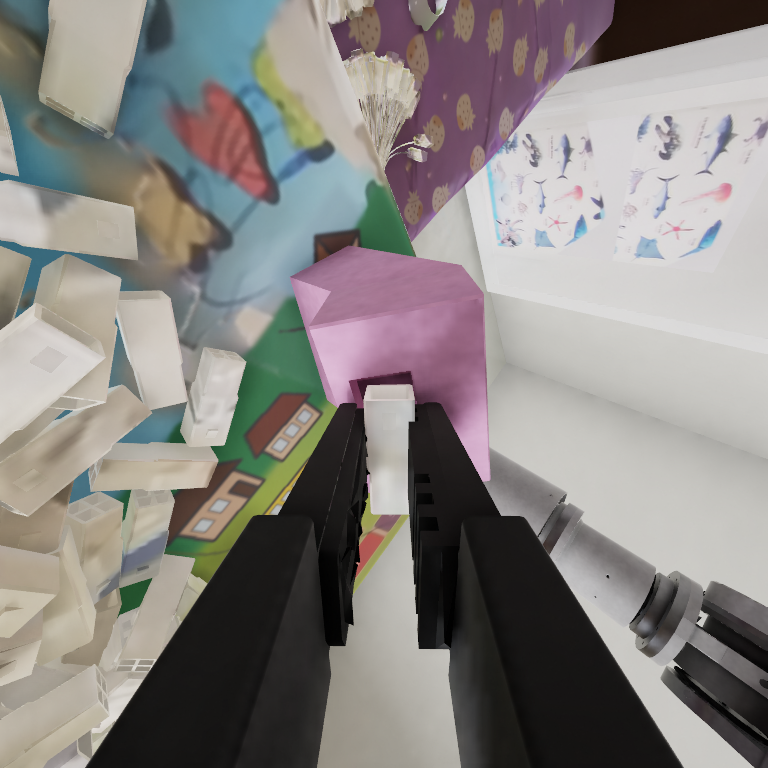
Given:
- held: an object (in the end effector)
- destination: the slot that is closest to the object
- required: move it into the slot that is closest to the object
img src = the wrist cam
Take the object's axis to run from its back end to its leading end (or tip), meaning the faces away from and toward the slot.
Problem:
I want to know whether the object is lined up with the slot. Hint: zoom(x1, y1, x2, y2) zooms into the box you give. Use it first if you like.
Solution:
zoom(250, 350, 470, 570)
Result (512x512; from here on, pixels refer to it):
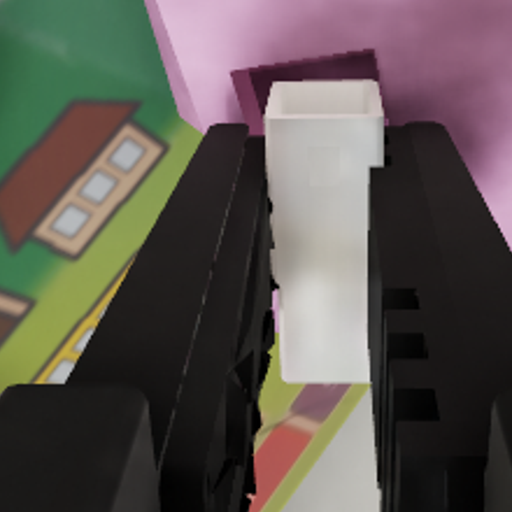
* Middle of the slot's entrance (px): (331, 183)
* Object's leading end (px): (327, 206)
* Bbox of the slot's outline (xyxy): [228, 48, 416, 289]
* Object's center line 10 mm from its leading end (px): (326, 263)
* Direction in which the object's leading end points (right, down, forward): [0.03, -0.31, 0.95]
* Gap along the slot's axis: 3.5 mm
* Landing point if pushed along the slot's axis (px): (328, 183)
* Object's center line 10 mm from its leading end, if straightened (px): (324, 287)

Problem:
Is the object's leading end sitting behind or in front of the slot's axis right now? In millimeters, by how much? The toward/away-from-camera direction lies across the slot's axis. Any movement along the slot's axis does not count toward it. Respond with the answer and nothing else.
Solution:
0.0 mm

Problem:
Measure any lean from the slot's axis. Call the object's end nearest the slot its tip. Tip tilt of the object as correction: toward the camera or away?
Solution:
As correction, the tip should be tilted 15° toward the camera.

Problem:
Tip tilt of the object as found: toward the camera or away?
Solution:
As found, the tip is tilted 15° away from the camera.

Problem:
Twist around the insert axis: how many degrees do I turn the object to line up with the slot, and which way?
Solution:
10°, counterclockwise

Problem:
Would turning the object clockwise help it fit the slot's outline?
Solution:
No.

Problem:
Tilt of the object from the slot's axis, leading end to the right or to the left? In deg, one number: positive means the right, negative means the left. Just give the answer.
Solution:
-1

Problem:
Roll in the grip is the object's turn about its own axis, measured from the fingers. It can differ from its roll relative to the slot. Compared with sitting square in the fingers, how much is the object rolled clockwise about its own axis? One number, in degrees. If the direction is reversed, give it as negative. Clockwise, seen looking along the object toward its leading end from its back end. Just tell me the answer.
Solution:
-1
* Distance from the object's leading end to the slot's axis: 0.4 mm
